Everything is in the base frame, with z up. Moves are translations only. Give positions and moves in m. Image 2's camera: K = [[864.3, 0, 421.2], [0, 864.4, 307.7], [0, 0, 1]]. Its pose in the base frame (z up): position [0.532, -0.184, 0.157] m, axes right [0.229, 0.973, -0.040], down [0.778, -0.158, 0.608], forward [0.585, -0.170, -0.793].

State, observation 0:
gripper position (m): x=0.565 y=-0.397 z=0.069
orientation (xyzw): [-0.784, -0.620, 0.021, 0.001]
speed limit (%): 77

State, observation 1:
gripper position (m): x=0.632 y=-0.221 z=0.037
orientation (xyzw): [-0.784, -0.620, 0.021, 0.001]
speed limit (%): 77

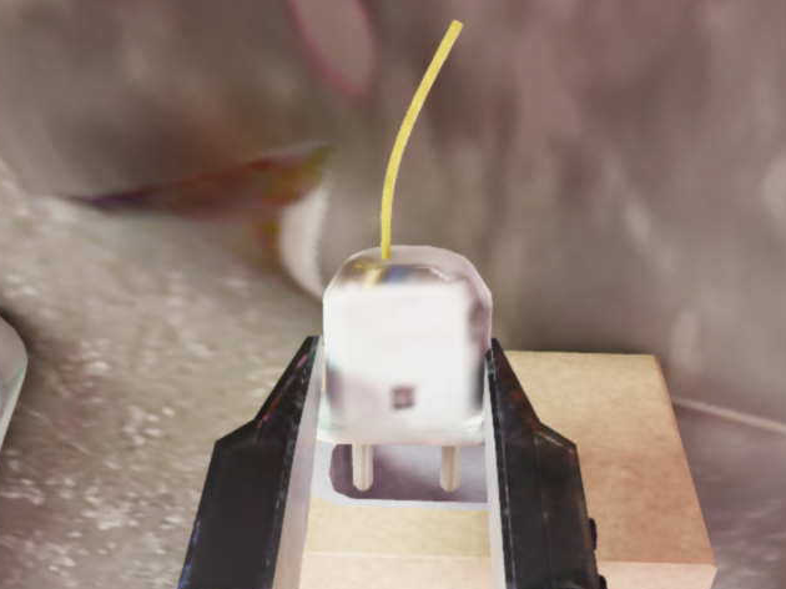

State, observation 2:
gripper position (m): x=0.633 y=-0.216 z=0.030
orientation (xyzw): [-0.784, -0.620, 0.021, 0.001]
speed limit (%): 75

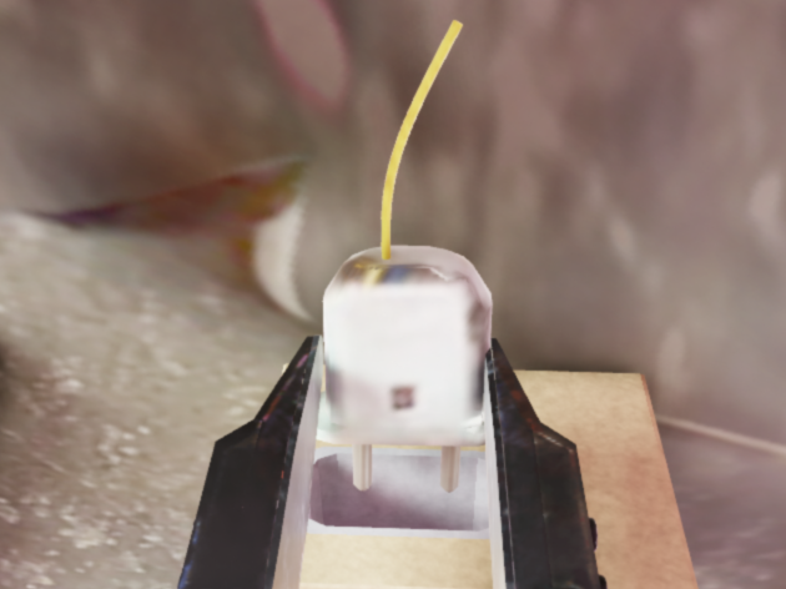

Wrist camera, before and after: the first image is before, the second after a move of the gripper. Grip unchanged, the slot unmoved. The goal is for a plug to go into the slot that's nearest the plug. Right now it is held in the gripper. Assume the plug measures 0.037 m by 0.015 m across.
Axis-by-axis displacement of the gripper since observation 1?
x=0.001 y=0.005 z=-0.007
